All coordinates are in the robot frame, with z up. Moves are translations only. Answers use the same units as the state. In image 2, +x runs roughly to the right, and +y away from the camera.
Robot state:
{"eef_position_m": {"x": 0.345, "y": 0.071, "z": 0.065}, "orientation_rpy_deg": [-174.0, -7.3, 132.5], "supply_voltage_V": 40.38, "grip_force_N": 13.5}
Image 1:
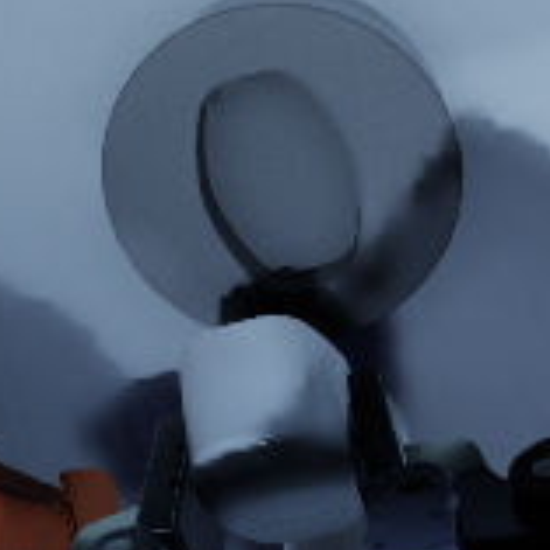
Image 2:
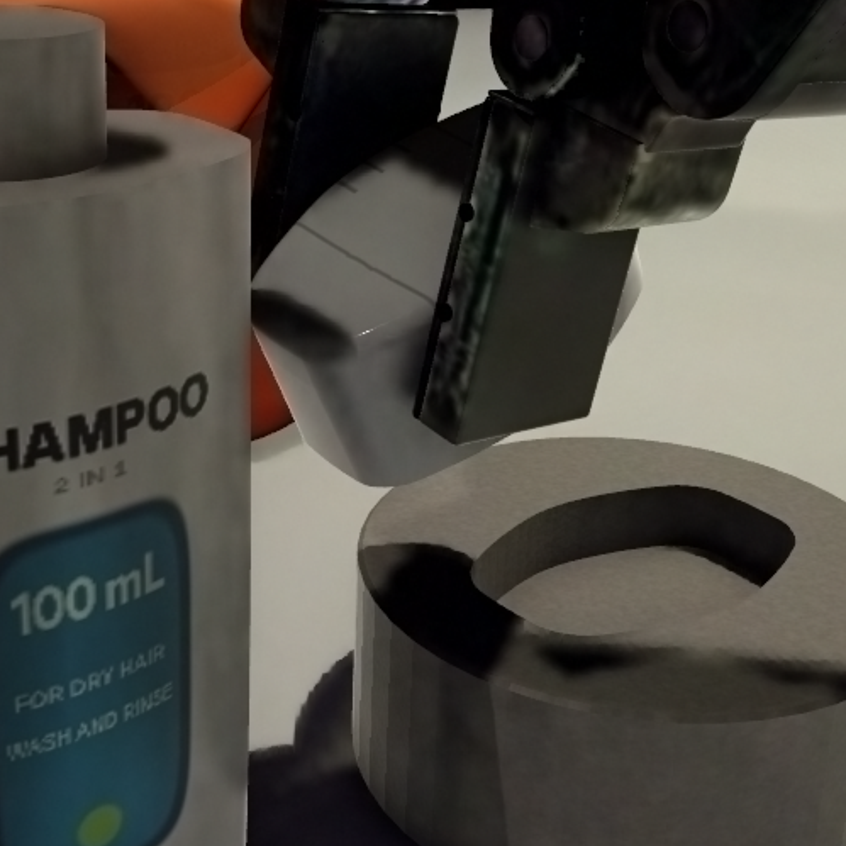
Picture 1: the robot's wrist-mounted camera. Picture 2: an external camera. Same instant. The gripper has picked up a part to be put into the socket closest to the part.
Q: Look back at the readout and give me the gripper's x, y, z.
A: {"x": 0.345, "y": 0.071, "z": 0.065}
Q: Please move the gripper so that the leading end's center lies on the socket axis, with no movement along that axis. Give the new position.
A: {"x": 0.369, "y": 0.084, "z": 0.065}
